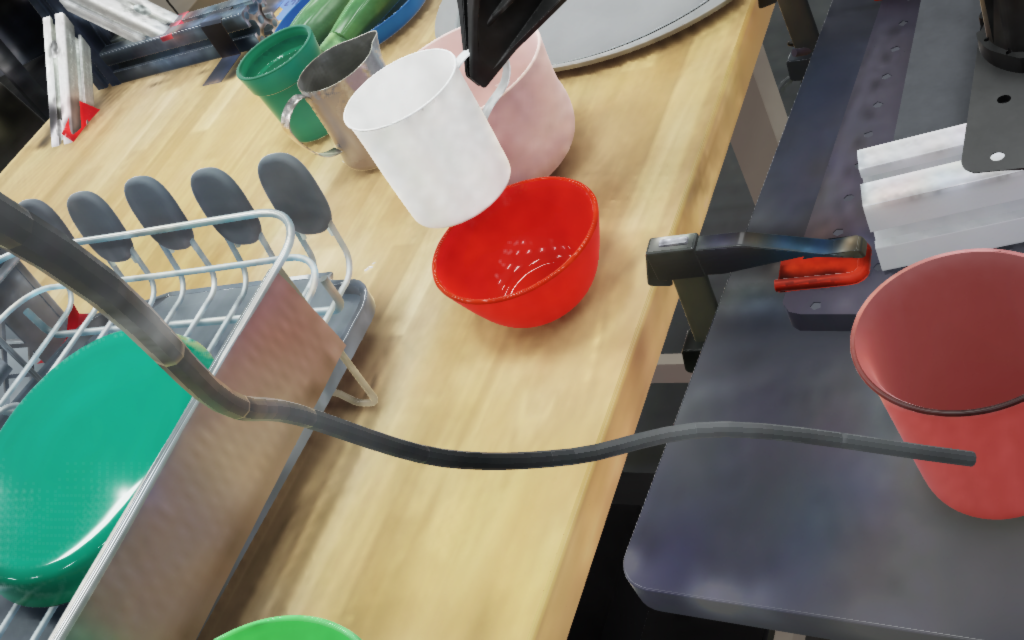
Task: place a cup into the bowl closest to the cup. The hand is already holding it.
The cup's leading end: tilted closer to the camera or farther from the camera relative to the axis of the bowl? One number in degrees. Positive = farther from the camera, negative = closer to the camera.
-0.9
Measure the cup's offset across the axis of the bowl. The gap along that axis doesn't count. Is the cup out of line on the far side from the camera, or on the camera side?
On the far side from the camera, 28.6 mm.
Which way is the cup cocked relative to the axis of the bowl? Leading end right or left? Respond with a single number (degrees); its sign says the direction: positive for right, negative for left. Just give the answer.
0.5
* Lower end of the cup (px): x=463, y=193
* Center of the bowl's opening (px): x=513, y=236
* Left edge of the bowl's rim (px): x=439, y=281
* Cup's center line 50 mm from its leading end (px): x=424, y=129
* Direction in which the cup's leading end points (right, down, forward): [0.43, 0.67, 0.60]
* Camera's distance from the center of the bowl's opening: 67.7 cm
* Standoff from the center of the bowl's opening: 27.4 mm
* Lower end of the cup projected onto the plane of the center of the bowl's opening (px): x=482, y=225
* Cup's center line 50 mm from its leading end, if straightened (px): x=425, y=129
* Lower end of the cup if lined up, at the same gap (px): x=494, y=203
